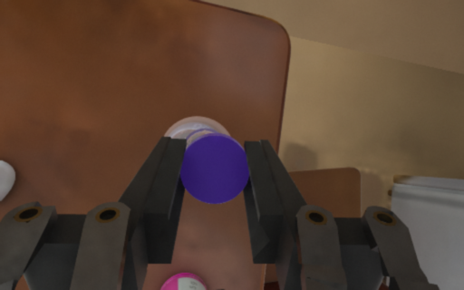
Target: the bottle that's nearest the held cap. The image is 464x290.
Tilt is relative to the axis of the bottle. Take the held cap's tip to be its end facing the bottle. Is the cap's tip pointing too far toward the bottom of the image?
No

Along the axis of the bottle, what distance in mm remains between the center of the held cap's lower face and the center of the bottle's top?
Hard to tell from nearly end-on: roughly 30 to 48 mm. A look from the side would settle it.

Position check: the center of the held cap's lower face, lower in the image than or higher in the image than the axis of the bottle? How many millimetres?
Lower, 7.8 mm

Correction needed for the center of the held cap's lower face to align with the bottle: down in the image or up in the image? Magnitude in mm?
Up, 7.8 mm
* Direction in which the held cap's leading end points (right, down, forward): [-0.06, -0.11, 0.99]
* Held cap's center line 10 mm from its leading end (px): (215, 170)
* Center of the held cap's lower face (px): (215, 165)

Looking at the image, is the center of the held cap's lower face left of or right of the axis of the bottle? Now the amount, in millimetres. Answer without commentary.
Left, 0.2 mm
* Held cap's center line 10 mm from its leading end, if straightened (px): (218, 166)
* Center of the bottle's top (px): (207, 151)

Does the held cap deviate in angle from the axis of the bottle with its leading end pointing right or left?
Right

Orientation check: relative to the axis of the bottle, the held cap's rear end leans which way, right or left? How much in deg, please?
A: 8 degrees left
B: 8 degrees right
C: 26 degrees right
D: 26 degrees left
A
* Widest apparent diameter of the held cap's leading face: 66 px
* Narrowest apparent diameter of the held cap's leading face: 65 px
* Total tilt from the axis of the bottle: 13 degrees
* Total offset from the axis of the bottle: 7.8 mm
